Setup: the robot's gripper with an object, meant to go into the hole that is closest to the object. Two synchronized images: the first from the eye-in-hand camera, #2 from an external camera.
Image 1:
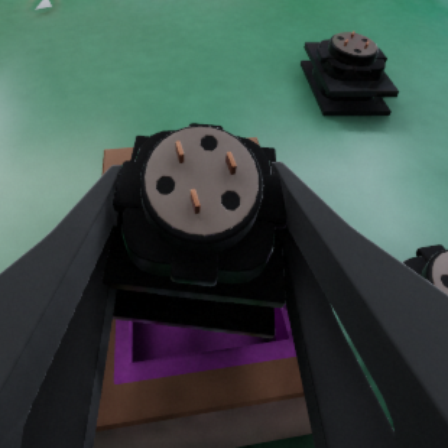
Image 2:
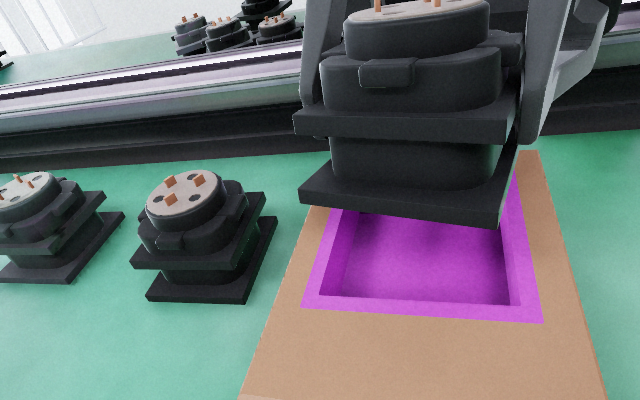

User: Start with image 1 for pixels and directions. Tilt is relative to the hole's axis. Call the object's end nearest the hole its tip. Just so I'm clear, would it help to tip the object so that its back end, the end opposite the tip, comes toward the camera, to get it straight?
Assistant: No
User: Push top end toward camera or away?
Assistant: away
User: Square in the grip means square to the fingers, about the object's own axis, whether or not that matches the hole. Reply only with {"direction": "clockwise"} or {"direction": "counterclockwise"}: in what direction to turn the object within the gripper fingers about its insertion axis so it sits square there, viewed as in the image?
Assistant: {"direction": "counterclockwise"}
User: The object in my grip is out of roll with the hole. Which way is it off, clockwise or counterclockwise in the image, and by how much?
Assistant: Clockwise, by 13°.
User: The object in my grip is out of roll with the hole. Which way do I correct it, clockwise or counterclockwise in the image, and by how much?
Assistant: Counterclockwise, by 13°.
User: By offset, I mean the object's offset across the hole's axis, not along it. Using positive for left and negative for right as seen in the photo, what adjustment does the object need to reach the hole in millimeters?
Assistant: -0.8 mm
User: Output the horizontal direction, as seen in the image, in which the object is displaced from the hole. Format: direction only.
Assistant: left
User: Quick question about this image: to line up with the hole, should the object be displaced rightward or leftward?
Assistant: It should be displaced rightward.
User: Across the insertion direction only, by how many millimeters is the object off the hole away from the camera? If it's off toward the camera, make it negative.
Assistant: -1.8 mm
